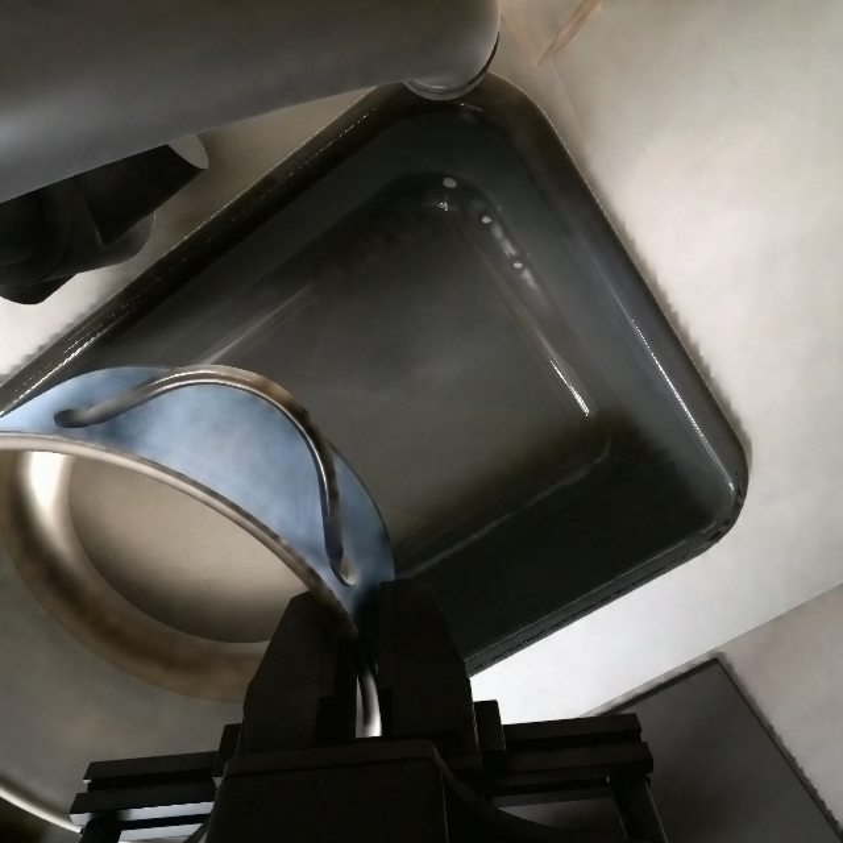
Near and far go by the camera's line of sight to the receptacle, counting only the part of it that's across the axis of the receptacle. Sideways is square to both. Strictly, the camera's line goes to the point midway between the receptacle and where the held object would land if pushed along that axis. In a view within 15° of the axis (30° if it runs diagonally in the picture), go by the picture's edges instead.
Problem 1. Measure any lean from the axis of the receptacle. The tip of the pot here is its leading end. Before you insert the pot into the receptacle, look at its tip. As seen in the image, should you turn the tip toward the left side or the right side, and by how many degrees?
The left side, 1.5 degrees
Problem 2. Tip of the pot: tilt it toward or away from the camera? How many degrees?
Away, 9.6°
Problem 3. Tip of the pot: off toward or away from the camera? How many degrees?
Toward, 9.6°
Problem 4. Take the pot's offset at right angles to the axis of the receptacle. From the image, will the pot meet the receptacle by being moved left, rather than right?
No
